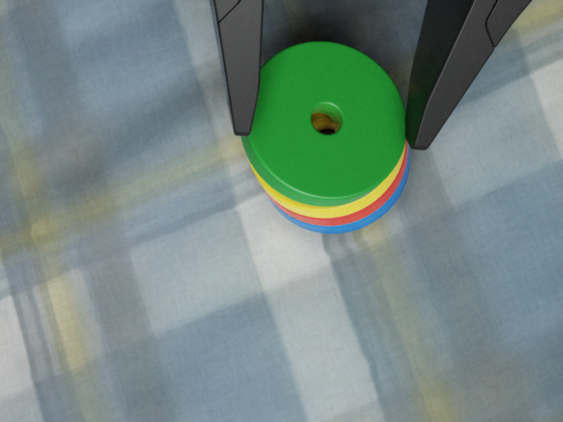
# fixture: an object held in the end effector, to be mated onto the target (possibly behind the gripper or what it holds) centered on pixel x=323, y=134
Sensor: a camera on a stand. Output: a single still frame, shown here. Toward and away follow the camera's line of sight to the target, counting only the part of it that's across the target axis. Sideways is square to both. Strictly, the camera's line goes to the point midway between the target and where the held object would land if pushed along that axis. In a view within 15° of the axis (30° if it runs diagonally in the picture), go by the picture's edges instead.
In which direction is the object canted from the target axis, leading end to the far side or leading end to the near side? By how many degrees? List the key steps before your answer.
Leading end at (319, 127)
10 mm back along its center line: (329, 115)
If it were straight, that would be at (314, 114)
The difference has a component of 5.2 px to the near side
At about 3.66 px/mm, that's 5.2 / 3.66 = 1.4 mm
Its upper end leans asin(1.4 / 10) = 8° that way, so its leading end points to the far side
=> 8° to the far side
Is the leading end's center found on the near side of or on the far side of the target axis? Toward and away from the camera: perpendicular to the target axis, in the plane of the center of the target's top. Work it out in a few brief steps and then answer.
Leading end at (319, 127), target at (323, 134)
Gap along the axis ≈ 12.2 mm
Pushed straight on, it lands at (325, 142)
Its miss has a component of 9.0 px to the near side
Scale that way ≈ 3.49 px/mm
Offset = 9.0 / 3.49 = 2.6 mm
=> near side
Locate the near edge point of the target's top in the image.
(352, 205)
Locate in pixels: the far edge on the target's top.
(296, 65)
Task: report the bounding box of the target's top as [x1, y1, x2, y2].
[245, 59, 403, 210]
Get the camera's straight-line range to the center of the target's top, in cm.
41.8 cm
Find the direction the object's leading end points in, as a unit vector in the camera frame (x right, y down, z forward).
[-0.21, 0.26, 0.94]
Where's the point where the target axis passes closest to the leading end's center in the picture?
(317, 118)
